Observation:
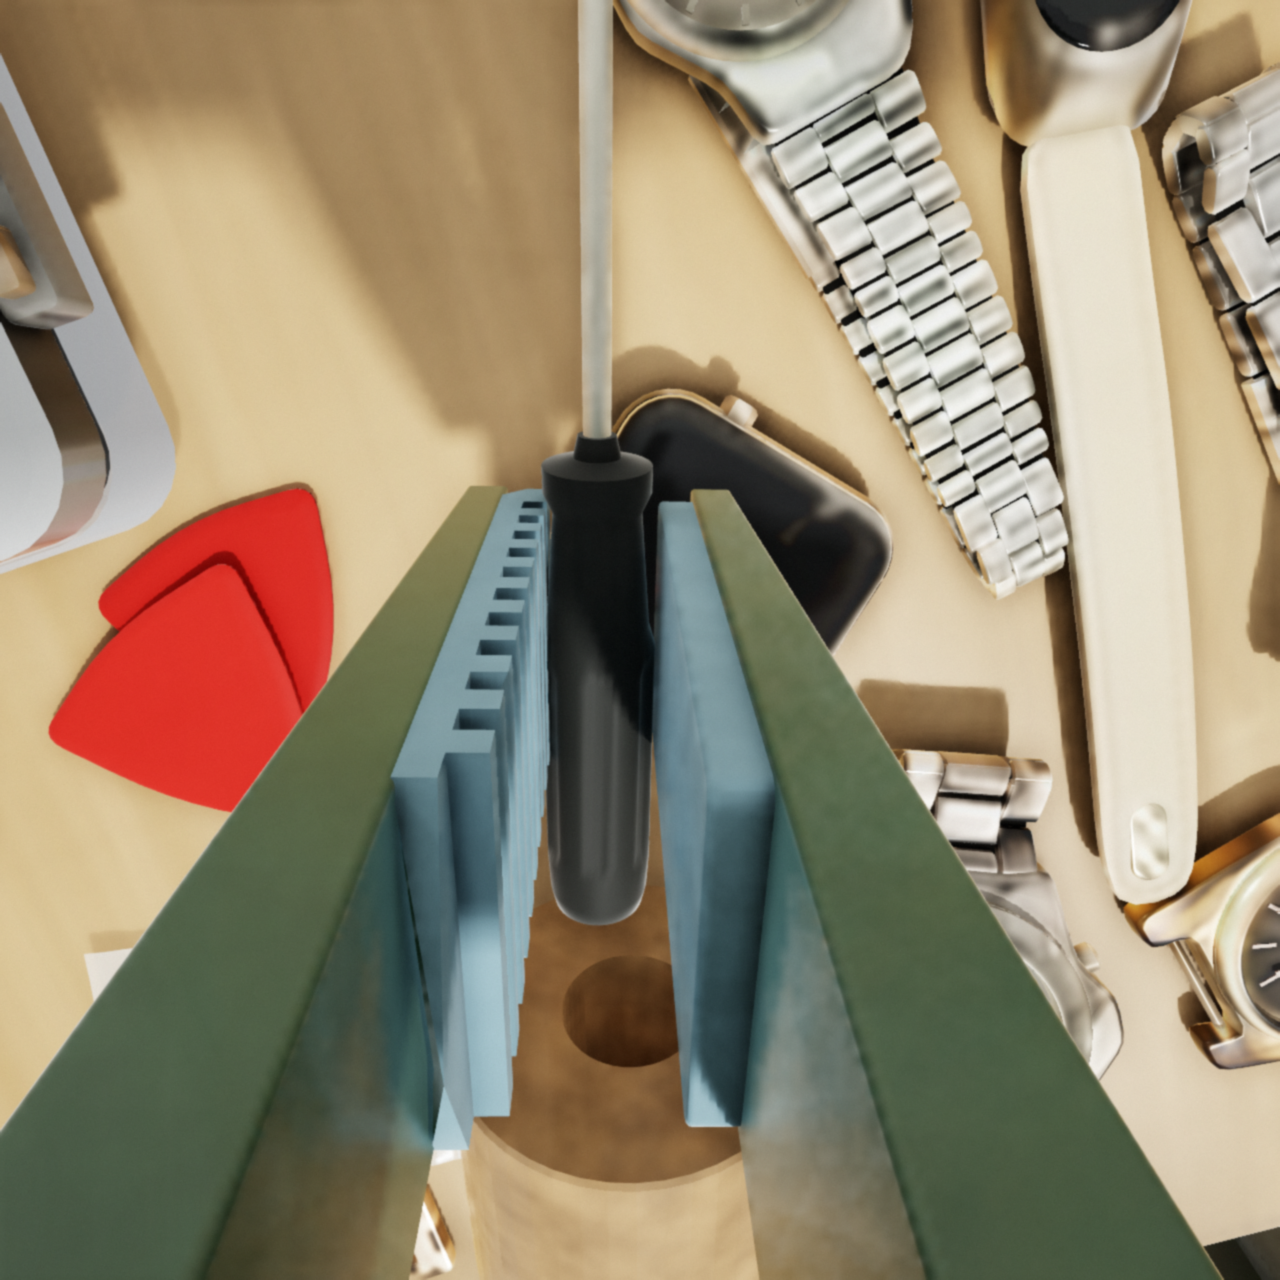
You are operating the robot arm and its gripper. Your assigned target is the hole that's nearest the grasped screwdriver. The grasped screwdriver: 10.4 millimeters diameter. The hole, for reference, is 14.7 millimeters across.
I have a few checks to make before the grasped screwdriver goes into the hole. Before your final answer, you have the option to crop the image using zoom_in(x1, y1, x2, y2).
zoom_in(270, 620, 880, 1230)
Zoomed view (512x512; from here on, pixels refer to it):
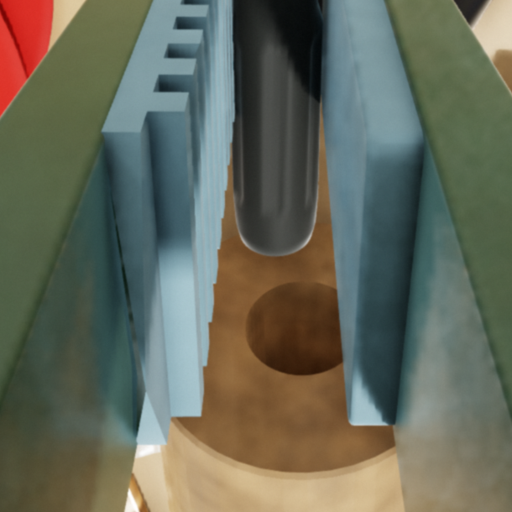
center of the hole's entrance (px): (302, 325)
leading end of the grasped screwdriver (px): (276, 235)
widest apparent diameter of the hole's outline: 116 px
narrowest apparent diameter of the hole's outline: 94 px
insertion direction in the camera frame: [0.00, 0.90, 0.44]
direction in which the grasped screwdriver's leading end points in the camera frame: [-0.02, 0.89, 0.46]
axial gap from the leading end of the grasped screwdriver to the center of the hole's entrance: 10.6 mm
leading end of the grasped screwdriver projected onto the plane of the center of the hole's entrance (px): (277, 296)
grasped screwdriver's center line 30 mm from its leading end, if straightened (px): (269, 24)
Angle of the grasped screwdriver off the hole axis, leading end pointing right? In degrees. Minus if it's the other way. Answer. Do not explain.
-1.1
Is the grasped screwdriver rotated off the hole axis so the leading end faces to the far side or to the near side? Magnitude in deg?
far side, 1.1 degrees
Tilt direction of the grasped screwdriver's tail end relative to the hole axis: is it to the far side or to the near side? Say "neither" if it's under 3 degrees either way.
neither
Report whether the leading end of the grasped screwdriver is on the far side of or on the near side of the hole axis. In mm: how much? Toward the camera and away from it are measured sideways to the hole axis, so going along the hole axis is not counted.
far side, 4.9 mm
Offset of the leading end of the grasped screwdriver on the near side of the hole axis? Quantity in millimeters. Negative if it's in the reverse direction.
-4.9
